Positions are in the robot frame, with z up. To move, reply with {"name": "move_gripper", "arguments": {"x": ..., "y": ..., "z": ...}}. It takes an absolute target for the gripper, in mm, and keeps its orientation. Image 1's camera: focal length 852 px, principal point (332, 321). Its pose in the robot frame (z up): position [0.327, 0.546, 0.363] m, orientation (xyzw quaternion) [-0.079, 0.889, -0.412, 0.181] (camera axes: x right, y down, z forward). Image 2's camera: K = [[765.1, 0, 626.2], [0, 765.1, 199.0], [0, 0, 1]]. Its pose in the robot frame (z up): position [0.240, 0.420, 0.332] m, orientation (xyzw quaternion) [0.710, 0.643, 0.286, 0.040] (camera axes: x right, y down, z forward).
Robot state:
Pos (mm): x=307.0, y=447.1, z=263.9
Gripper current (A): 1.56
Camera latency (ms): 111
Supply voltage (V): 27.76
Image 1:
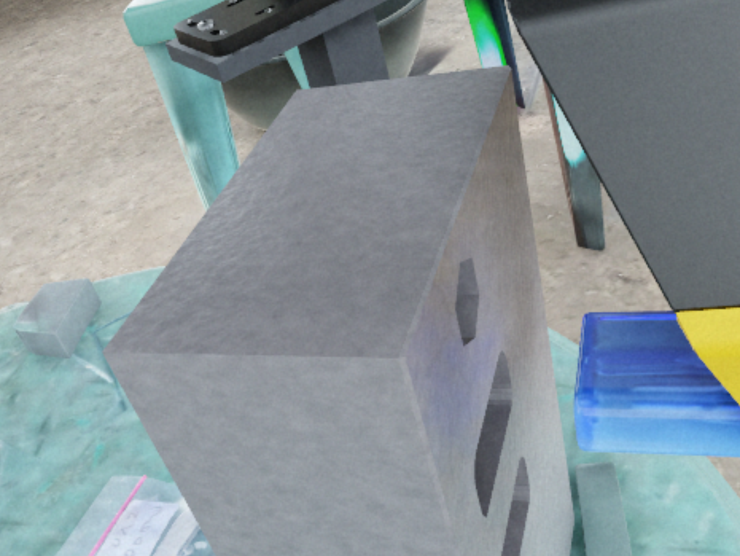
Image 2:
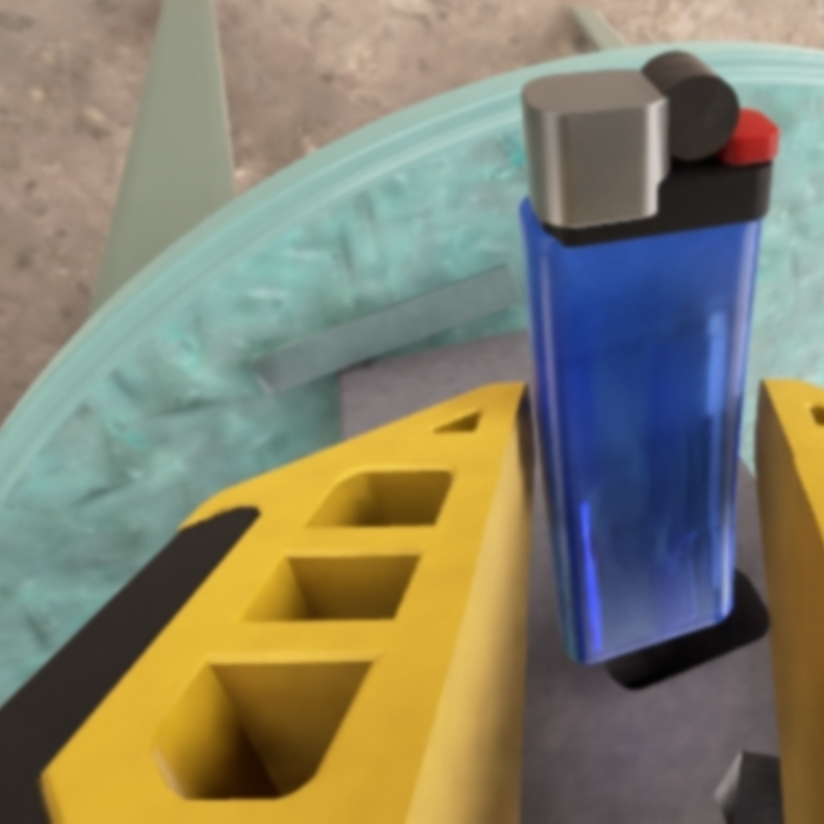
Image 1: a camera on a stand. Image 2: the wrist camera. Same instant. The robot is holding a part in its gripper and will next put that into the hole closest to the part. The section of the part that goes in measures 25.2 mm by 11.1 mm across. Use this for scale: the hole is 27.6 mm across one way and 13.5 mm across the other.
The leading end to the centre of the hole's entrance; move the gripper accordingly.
{"name": "move_gripper", "arguments": {"x": 319.8, "y": 455.1, "z": 260.4}}
